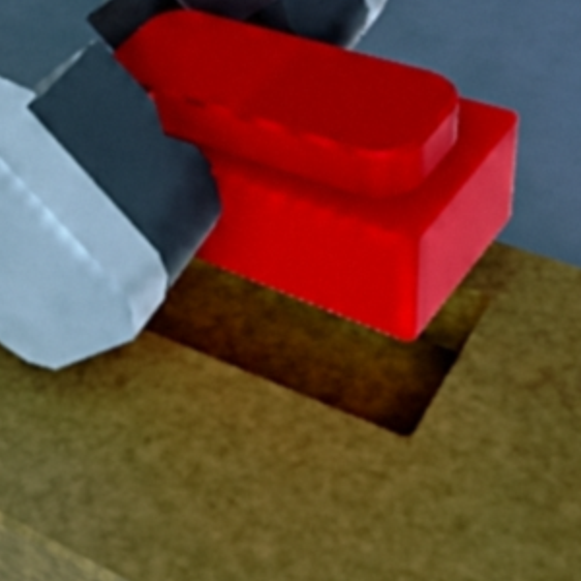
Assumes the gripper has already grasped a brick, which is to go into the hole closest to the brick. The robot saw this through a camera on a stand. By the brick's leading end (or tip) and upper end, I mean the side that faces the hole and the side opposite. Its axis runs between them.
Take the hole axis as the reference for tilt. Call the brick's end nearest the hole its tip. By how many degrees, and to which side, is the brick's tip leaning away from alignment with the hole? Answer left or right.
4 degrees, right
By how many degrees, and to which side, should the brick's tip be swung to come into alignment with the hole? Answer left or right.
4 degrees, left
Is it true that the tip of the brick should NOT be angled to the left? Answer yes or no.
no
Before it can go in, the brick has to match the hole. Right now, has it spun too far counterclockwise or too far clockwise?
clockwise
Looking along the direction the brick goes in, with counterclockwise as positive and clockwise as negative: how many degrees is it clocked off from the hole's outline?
-5°
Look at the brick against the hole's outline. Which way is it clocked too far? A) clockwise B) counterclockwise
A
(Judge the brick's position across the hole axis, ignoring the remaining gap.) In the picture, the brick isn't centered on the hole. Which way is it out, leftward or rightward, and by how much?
Rightward, 0.7 mm
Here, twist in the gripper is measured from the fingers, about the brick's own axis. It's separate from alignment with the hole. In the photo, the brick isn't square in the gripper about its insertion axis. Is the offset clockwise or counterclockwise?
Clockwise
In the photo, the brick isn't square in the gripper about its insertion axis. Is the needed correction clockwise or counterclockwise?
Counterclockwise
